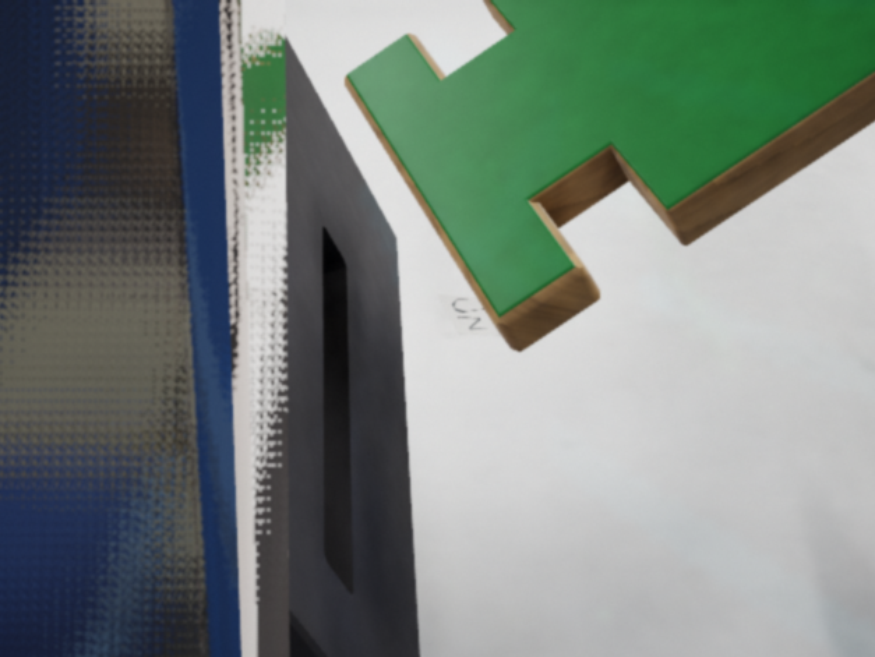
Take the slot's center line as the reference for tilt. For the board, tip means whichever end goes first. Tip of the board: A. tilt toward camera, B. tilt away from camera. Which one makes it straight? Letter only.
B

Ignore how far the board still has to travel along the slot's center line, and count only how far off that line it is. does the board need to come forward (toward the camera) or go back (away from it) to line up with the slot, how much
back, 17.7 mm

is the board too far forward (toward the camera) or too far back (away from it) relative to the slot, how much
too far forward, 17.7 mm

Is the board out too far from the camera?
No

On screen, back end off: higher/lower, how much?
Higher, 16°

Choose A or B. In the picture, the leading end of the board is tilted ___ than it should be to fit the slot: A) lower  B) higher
A

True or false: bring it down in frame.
True

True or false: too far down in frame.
False
